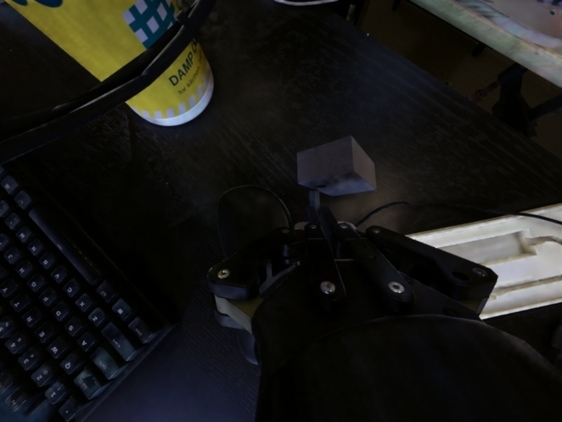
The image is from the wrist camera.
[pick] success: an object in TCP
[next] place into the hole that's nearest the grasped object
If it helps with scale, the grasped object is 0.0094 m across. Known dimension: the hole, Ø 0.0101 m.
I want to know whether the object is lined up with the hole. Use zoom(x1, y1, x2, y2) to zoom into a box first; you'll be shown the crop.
zoom(250, 140, 350, 240)
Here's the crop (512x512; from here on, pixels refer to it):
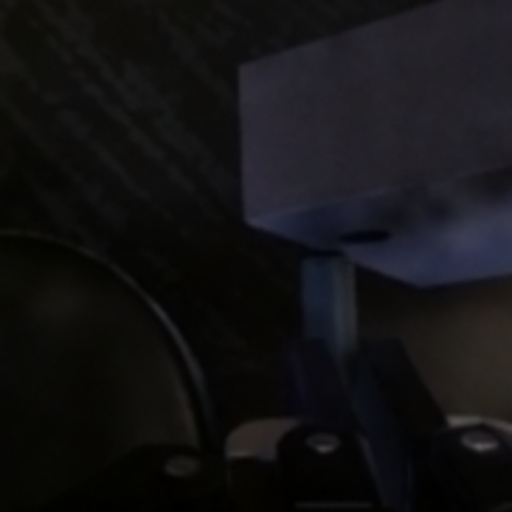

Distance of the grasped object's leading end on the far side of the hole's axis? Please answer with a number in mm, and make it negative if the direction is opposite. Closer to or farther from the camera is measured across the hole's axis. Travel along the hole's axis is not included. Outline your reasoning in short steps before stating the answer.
Leading end at [326, 251], hole at [364, 237]
Gap along the axis ≈ 3.0 mm
Pushed straight in, it lands at [325, 235]
Its miss has a component of 4.7 px towards the camera
Scale that way ≈ 1.34 px/mm
Offset = 4.7 / 1.34 = 3.5 mm
So: -3.5

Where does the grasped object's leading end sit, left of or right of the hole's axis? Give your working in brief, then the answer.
Leading end at [326, 251], hole at [364, 237]
Gap along the axis ≈ 3.0 mm
Pushed straight in, it lands at [325, 235]
Its miss has a component of 38.6 px left
Scale that way ≈ 5.61 px/mm
Offset = 38.6 / 5.61 = 6.9 mm
So: left

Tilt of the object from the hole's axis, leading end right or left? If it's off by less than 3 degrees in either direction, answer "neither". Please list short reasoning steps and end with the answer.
Leading end at [326, 251]
10 mm back along its center line: [329, 306]
If it were straight, that would be at [328, 306]
The difference has a component of 0.4 px right
At about 5.67 px/mm, that's 0.4 / 5.67 = 0.1 mm
Its back end leans asin(0.1 / 10) = 1° that way, so its leading end points left
So: neither

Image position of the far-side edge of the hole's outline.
[364, 243]

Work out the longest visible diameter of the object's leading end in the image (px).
47 px

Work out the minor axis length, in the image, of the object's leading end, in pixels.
10 px

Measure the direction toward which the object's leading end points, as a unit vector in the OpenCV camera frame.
[-0.03, -0.99, 0.11]
